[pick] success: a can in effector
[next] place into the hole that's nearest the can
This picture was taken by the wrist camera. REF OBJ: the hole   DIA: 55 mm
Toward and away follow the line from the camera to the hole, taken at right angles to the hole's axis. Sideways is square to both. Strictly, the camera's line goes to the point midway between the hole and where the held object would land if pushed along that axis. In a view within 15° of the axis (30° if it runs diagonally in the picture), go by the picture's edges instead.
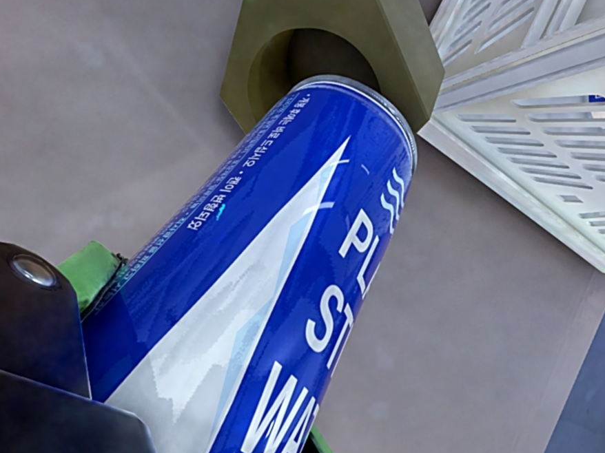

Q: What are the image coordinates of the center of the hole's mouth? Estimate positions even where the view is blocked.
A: [310, 106]
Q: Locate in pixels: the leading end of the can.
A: [341, 146]
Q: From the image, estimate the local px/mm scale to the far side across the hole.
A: 2.3
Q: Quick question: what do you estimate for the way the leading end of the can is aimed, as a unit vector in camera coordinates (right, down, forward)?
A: [0.48, -0.70, 0.54]
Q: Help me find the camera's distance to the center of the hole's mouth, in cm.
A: 13.1 cm
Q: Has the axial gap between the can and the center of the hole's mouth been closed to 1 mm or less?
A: No
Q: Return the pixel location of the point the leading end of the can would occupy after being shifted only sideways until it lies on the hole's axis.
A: [295, 123]
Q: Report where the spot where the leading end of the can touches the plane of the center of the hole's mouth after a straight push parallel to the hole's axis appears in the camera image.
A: [353, 127]
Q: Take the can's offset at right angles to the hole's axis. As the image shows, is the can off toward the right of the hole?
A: Yes
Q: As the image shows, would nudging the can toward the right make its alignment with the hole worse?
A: Yes
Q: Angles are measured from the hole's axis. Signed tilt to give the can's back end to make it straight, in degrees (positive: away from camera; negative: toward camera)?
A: -7°
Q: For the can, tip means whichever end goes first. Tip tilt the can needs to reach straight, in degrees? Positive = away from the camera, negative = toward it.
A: +7°
